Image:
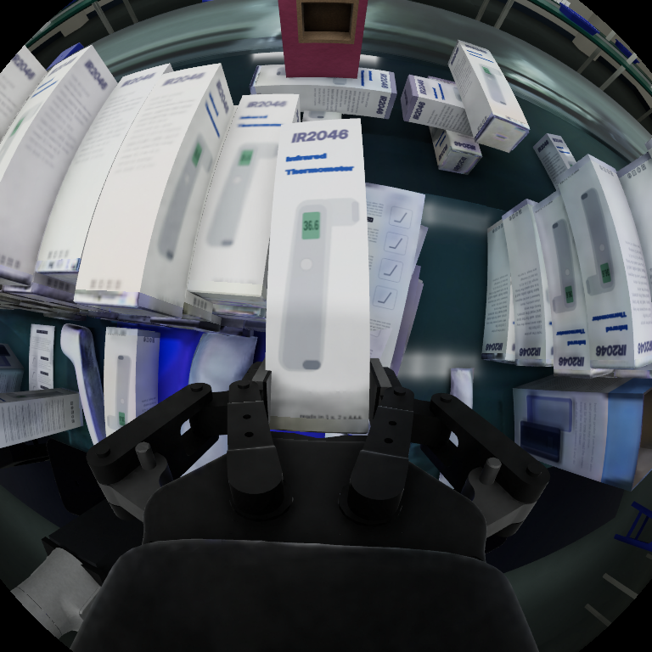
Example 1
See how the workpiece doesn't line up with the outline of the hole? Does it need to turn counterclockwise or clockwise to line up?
clockwise
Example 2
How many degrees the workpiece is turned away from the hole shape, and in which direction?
8° counterclockwise
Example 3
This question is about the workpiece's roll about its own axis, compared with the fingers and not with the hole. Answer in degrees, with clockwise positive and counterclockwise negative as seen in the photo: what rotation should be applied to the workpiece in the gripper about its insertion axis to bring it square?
+7°
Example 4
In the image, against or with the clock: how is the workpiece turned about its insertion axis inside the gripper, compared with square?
against the clock
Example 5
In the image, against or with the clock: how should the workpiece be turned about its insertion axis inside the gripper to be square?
with the clock
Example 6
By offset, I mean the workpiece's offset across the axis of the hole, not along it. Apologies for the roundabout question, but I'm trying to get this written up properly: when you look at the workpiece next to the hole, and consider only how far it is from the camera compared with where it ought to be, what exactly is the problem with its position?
It's too far from the camera
